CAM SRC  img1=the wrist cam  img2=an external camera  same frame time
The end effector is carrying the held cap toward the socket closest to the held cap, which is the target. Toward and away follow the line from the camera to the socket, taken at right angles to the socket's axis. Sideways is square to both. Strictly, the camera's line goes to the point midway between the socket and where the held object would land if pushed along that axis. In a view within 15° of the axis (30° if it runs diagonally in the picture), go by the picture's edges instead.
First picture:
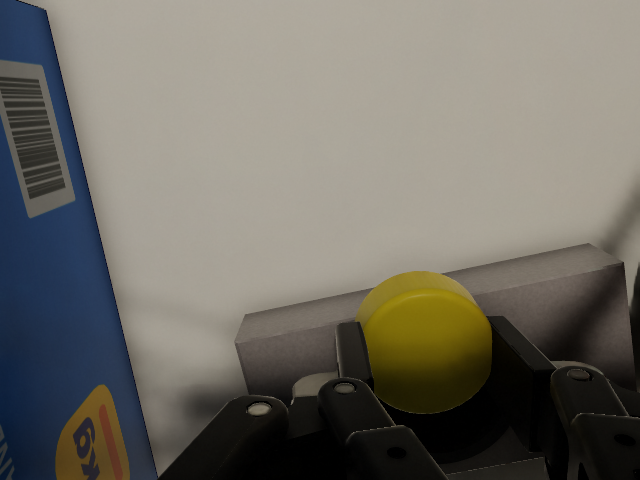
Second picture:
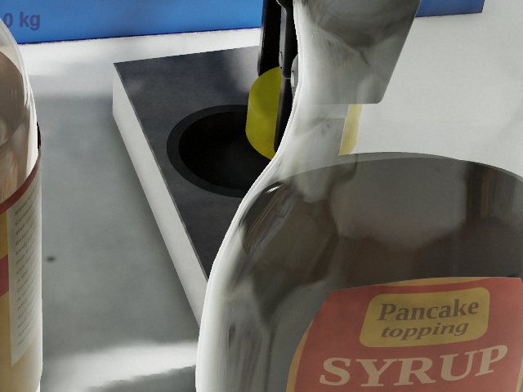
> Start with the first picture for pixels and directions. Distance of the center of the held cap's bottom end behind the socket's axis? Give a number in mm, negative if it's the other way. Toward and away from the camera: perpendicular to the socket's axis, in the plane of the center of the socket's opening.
-23.6
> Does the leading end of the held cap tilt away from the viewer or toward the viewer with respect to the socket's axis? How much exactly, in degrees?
toward, 1 deg
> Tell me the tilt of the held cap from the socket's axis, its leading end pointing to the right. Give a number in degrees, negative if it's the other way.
1
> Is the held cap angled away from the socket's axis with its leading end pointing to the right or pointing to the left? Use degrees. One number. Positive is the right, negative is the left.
1
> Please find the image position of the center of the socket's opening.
(439, 393)
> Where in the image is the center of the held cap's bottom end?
(417, 331)
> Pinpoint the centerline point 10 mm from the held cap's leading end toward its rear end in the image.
(422, 345)
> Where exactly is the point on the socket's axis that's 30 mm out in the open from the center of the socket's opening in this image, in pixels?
(461, 450)
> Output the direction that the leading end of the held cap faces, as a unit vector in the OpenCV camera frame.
[0.02, -0.27, 0.96]
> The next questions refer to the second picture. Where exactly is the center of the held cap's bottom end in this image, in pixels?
(301, 132)
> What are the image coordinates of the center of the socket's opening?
(241, 149)
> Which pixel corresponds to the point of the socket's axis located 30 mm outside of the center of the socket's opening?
(248, 78)
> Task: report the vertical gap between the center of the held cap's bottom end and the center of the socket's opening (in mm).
1.0 mm
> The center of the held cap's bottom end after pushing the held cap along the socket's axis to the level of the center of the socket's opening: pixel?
(301, 134)
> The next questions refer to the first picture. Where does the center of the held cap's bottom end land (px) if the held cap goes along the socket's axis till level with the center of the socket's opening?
(416, 329)
